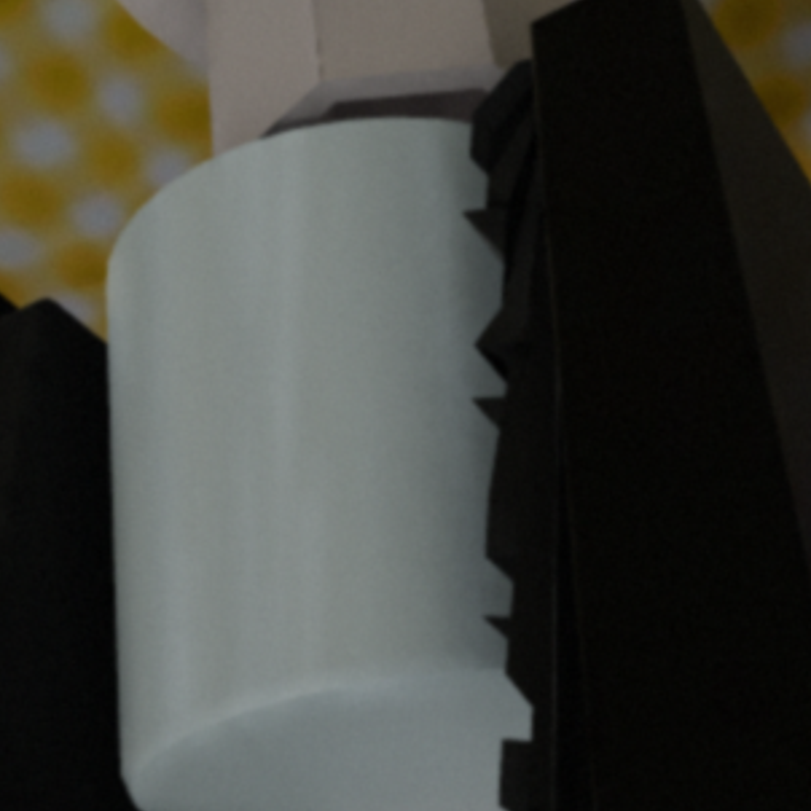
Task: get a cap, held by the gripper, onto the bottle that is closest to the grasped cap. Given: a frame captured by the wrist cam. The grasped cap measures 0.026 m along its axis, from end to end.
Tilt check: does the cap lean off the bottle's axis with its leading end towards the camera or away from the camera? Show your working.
Leading end at (364, 272)
20 mm back along its center line: (410, 646)
If it were straight, that would be at (405, 619)
The difference has a component of 30.4 px away from the camera
At about 10.85 px/mm, that's 30.4 / 10.85 = 2.8 mm
Its rear end leans asin(2.8 / 20) = 8° that way, so its leading end points towards the camera
Answer: towards

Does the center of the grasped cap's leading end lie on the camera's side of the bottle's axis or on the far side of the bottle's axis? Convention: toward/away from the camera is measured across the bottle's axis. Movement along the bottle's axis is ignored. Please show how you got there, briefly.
Leading end at (364, 272), bottle at (412, 214)
Gap along the axis ≈ 1.9 mm
Pushed straight on, it lands at (361, 245)
Its miss has a component of 23.8 px away from the camera
Scale that way ≈ 13.3 px/mm
Offset = 23.8 / 13.3 = 1.8 mm
Answer: far side

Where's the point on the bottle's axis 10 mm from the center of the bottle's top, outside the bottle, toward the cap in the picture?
(435, 370)

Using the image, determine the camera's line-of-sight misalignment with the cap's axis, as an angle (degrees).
57°

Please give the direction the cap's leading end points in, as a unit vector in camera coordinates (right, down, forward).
[-0.12, -0.87, 0.48]

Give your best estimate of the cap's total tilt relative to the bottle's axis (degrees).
8°
